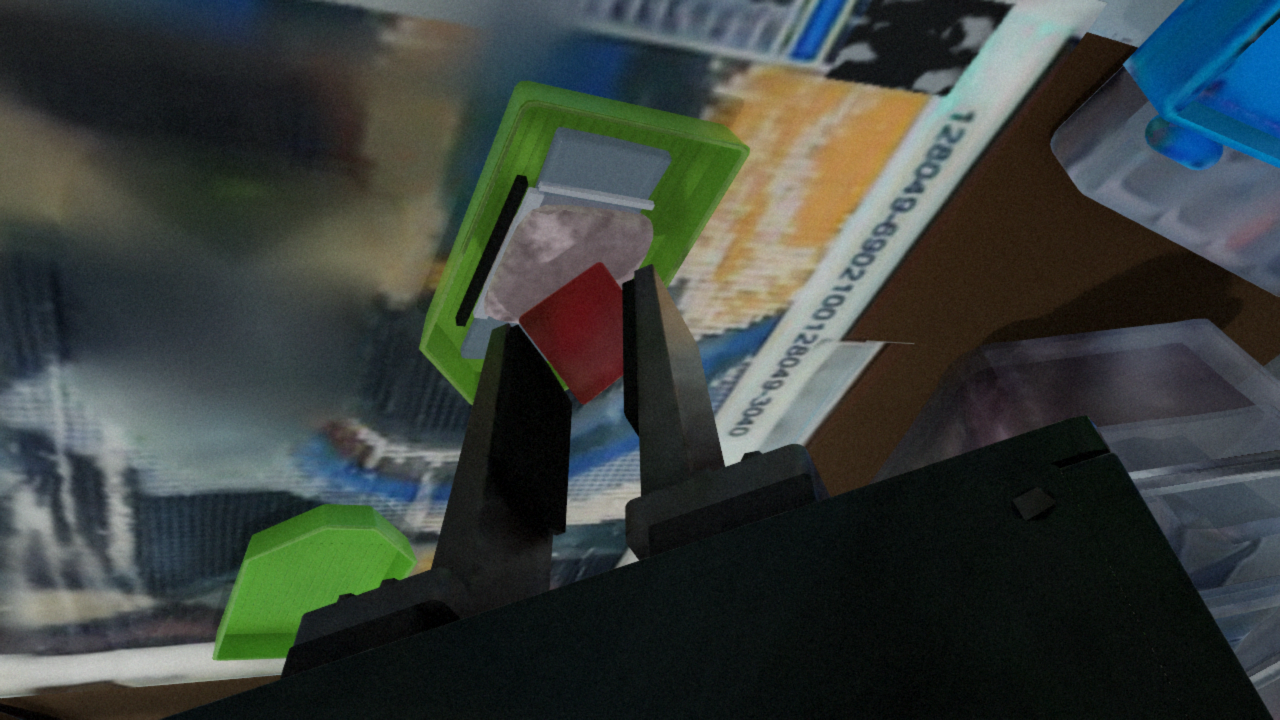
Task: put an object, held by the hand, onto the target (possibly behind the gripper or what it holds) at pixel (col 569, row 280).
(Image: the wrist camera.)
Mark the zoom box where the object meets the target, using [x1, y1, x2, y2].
[430, 160, 740, 470]
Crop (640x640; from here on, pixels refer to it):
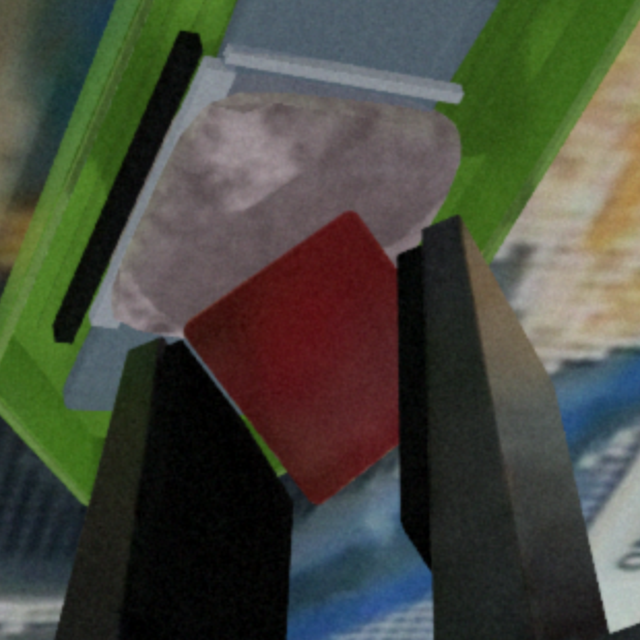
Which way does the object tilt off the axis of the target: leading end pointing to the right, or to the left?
right
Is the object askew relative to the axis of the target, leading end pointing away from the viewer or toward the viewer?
away
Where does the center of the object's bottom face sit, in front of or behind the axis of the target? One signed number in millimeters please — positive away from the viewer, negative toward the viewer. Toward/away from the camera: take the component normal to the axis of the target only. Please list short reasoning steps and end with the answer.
Leading end at (334, 357), target at (287, 249)
Gap along the axis ≈ 12.2 mm
Pushed straight on, it lands at (312, 269)
Its miss has a component of 25.0 px away from the viewer
Scale that way ≈ 6.19 px/mm
Offset = 25.0 / 6.19 = 4.0 mm
=> +4.0
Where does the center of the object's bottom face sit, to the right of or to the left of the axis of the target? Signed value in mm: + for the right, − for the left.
+2.1
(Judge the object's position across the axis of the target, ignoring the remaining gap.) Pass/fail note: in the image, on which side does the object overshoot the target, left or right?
Right
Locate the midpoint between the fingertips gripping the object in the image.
(343, 374)
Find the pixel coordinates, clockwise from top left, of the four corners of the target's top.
(213, 117), (471, 159), (350, 360), (111, 334)
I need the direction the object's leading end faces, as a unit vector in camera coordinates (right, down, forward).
[0.10, -0.40, 0.91]
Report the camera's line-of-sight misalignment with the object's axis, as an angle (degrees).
24
